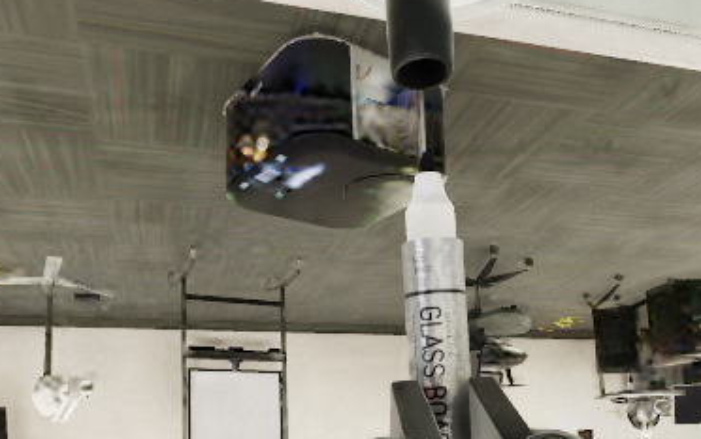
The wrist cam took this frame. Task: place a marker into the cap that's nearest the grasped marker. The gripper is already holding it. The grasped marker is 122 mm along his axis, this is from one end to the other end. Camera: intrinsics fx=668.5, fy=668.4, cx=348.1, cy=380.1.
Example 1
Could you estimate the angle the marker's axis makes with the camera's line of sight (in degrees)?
70

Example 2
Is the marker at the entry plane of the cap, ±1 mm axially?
No

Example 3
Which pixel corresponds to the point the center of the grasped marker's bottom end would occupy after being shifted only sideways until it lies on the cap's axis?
(426, 148)

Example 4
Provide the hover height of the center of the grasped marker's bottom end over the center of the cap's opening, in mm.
20

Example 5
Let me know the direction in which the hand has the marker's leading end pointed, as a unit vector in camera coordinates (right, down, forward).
[-0.06, -1.00, 0.03]

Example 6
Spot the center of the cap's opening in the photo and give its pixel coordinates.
(422, 74)

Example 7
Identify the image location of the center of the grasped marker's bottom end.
(426, 151)

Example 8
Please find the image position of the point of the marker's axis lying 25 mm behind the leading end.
(431, 247)

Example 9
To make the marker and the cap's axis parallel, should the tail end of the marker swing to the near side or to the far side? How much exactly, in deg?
6° to the near side

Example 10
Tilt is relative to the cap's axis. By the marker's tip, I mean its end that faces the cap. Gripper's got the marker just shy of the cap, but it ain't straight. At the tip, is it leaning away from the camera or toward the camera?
Toward

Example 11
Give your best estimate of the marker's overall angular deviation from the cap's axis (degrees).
6
